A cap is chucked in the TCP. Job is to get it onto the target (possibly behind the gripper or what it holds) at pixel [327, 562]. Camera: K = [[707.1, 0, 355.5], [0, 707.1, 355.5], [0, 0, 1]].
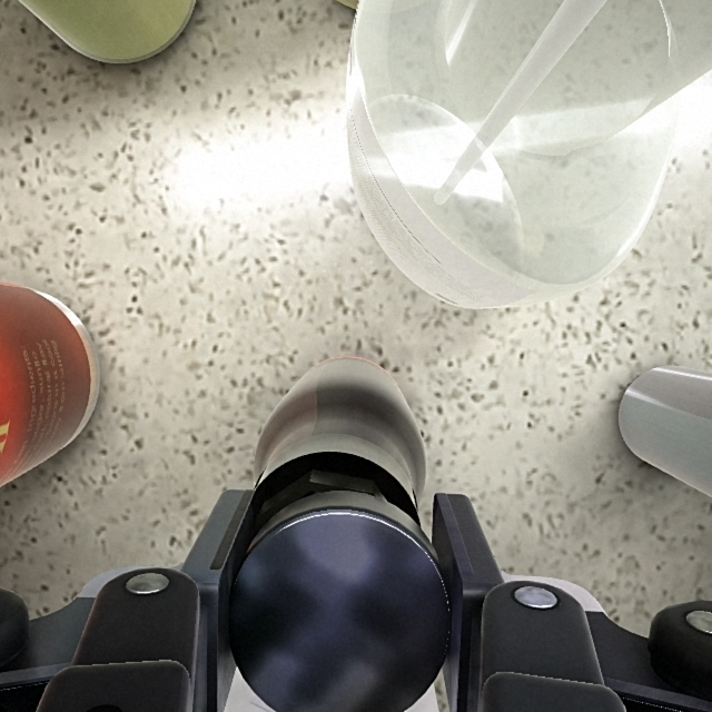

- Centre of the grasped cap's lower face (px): (341, 590)
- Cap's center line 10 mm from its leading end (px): (339, 615)
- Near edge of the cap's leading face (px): (351, 489)
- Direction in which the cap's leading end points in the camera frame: [0.01, -0.02, 1.00]
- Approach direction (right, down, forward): [0.01, -0.07, 1.00]
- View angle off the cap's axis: 20°
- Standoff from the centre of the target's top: 2.9 mm
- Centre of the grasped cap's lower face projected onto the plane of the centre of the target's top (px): (342, 583)
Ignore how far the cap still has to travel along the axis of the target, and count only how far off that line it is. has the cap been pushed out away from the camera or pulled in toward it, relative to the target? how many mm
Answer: pushed out away from the camera, 3.3 mm
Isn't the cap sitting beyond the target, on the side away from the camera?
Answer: Yes
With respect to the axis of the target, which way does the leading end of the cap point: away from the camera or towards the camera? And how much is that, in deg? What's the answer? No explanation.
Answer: 3° away
